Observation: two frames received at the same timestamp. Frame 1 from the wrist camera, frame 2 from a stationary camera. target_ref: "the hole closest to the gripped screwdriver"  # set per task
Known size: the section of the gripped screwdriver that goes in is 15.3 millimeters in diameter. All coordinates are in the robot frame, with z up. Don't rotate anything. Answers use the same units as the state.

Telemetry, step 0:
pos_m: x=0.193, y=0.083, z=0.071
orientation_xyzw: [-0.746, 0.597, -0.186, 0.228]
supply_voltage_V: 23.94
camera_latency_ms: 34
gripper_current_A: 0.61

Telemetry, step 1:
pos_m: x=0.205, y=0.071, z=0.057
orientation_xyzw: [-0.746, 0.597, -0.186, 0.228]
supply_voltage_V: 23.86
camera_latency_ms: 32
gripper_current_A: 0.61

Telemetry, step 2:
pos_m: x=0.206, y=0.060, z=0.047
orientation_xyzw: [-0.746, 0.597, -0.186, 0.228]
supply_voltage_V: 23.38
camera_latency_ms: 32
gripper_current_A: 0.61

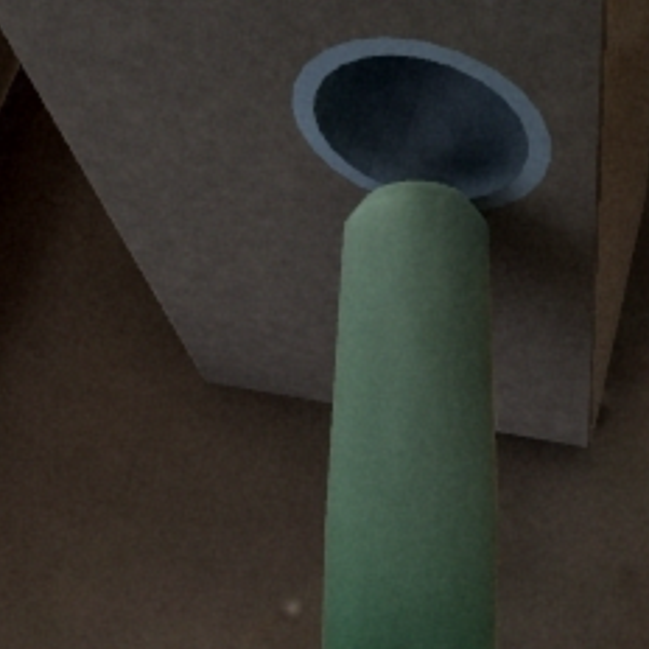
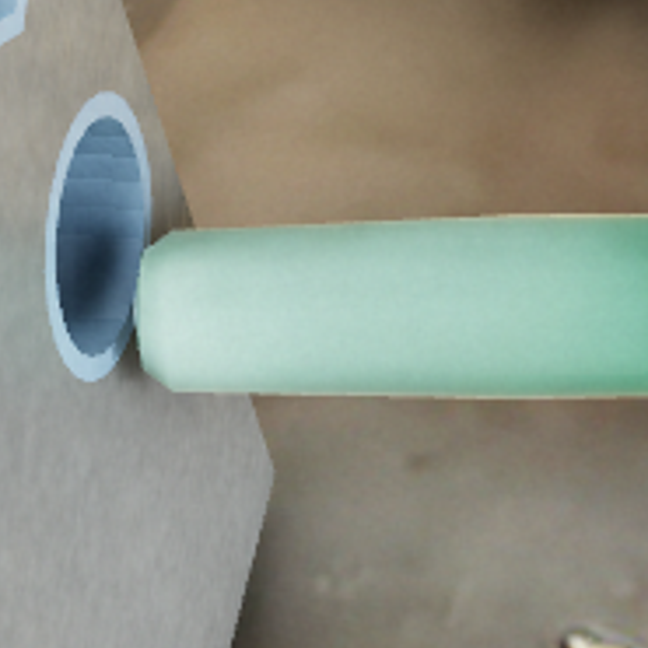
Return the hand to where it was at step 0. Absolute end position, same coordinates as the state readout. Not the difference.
x=0.193, y=0.083, z=0.071
